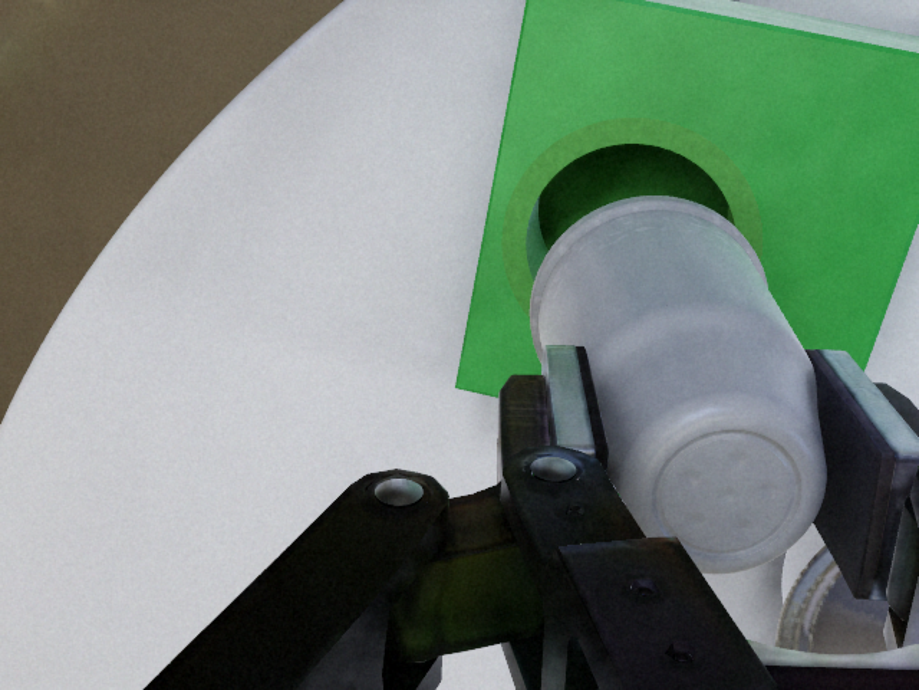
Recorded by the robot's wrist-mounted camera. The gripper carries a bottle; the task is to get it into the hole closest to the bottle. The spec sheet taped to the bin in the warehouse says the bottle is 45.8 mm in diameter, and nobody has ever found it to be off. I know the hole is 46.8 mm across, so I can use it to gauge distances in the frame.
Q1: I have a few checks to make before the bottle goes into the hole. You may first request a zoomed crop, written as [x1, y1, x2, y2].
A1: [320, 0, 880, 560]
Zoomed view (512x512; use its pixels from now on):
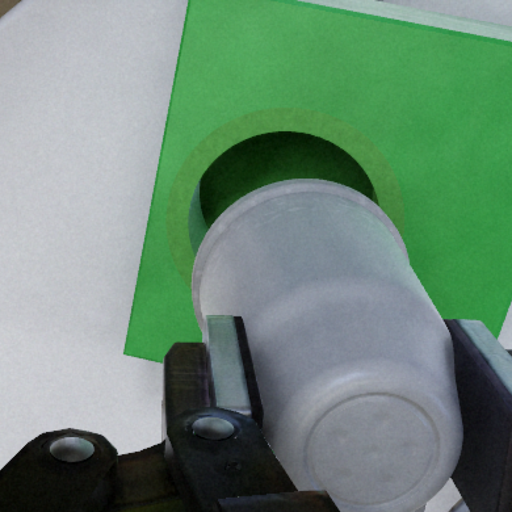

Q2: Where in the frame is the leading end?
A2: [297, 281]

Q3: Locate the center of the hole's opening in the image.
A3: [282, 225]

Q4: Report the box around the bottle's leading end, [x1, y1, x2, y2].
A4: [191, 177, 405, 376]

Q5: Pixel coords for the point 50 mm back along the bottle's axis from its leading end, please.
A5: [342, 386]

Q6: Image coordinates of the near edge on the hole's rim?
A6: [285, 131]

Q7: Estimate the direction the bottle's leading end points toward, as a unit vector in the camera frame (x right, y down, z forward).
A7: [0.01, -0.38, 0.92]

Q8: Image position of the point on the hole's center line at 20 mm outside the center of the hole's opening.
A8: [281, 252]

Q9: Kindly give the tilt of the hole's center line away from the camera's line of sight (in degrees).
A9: 18°

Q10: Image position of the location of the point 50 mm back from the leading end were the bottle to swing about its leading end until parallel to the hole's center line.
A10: [296, 387]

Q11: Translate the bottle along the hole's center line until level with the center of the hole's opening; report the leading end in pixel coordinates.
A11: [298, 232]

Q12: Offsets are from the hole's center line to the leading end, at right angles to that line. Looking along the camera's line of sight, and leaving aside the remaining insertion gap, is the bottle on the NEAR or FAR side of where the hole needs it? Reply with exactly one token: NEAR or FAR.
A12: FAR

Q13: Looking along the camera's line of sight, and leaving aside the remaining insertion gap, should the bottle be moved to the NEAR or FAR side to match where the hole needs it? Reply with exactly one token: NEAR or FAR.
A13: NEAR

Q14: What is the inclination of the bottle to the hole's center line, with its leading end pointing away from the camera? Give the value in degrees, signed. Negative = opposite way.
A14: 0

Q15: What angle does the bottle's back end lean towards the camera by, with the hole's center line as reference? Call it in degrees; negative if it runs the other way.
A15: 0

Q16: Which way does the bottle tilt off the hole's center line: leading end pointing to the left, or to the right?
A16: Left

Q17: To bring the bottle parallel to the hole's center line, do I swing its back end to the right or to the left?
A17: Left

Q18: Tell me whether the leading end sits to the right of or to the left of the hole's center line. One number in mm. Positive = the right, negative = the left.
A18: 4

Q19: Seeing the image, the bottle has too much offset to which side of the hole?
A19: The right
